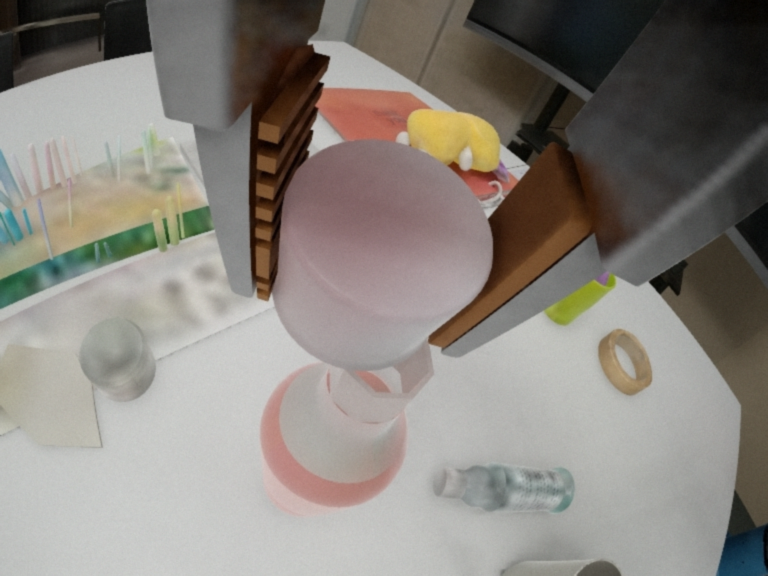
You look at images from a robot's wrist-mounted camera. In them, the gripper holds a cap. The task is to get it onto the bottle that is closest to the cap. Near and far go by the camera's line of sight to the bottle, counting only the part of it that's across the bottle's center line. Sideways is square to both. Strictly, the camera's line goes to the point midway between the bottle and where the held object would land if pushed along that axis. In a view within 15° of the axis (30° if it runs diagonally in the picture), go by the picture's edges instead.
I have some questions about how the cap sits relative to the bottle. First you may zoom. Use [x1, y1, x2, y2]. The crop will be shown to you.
[150, 110, 500, 460]
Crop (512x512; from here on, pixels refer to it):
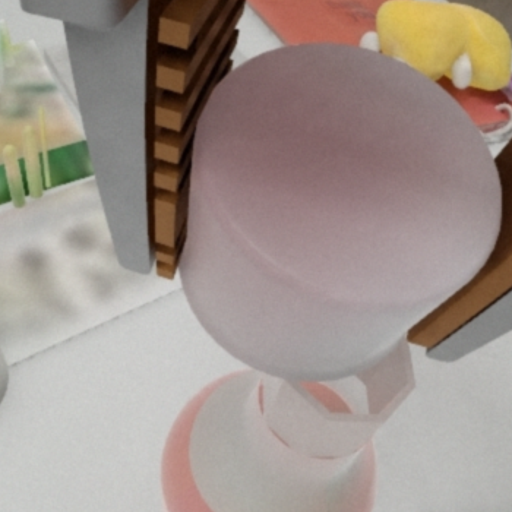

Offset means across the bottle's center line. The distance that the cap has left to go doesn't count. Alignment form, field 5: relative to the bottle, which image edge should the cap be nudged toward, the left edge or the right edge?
Right edge

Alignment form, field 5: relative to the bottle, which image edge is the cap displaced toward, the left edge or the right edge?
Left edge

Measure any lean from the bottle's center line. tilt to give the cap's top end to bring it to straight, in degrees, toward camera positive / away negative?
-12°

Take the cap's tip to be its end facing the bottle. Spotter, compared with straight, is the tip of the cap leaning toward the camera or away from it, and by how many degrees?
Away from the camera, 12°

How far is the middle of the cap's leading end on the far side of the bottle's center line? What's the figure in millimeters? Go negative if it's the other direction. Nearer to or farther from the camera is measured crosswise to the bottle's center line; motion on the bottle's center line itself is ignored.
-6.3

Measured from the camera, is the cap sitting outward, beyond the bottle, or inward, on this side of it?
Inward
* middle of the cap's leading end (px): (306, 256)
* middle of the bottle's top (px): (350, 357)
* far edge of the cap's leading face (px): (360, 173)
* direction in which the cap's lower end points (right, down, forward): [-0.28, 0.42, 0.86]
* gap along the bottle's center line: 24.5 mm
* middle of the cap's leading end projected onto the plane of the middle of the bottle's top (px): (268, 349)
